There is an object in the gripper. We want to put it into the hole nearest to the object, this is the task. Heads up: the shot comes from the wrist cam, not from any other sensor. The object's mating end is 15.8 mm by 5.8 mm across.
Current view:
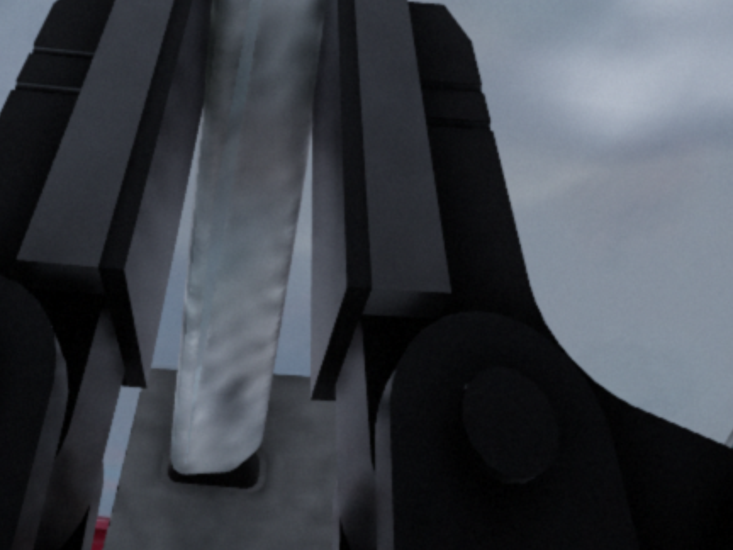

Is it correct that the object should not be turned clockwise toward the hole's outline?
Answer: No
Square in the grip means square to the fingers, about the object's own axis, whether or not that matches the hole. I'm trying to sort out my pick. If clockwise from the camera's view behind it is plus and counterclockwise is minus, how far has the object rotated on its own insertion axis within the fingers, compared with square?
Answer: -15°
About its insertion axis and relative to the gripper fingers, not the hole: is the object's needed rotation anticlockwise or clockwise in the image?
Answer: clockwise
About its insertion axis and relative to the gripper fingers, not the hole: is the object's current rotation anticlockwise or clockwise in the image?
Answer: anticlockwise
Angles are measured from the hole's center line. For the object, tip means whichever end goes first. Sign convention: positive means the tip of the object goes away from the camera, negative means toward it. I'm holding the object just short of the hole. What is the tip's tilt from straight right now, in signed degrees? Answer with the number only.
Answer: 4
